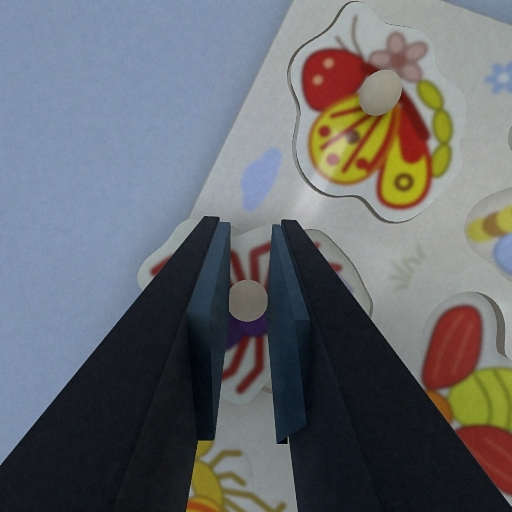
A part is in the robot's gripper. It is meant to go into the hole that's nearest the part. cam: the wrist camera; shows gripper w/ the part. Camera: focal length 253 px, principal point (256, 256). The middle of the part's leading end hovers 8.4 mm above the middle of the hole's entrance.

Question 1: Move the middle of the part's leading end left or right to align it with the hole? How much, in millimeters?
right, 9.9 mm

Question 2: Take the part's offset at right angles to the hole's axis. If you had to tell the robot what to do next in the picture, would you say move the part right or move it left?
I'd say move it right.

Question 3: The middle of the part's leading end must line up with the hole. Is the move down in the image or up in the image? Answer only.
down

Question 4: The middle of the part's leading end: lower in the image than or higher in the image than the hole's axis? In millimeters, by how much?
higher, 1.2 mm

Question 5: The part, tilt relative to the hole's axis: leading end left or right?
left

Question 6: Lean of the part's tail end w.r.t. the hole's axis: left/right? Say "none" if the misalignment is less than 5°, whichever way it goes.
right

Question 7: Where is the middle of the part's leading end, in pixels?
(240, 306)

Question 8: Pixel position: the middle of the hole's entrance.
(271, 306)

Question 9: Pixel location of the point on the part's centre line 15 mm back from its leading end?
(239, 318)

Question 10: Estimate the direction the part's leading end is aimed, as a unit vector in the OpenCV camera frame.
[-0.03, -0.01, 1.00]

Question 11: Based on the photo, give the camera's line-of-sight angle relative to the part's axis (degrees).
12°

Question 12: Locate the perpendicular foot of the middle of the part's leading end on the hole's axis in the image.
(270, 311)

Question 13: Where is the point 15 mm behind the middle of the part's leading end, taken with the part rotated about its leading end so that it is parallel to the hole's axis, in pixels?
(230, 318)

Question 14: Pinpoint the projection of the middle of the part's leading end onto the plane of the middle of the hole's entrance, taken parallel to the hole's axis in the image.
(244, 302)

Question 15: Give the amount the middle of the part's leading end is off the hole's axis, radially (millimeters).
10.0 mm
